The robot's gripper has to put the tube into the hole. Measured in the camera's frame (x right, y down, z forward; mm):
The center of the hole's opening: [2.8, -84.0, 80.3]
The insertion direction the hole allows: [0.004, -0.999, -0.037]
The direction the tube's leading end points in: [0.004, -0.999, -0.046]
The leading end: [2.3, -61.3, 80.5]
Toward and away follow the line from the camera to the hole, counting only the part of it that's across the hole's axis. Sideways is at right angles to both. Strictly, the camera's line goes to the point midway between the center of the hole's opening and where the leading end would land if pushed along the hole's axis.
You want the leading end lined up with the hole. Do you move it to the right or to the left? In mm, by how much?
right, 0.4 mm

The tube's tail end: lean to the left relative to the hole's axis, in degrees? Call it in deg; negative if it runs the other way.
0

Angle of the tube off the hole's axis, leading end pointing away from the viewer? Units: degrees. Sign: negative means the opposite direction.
-1

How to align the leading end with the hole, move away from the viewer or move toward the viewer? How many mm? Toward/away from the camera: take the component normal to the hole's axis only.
away, 0.6 mm
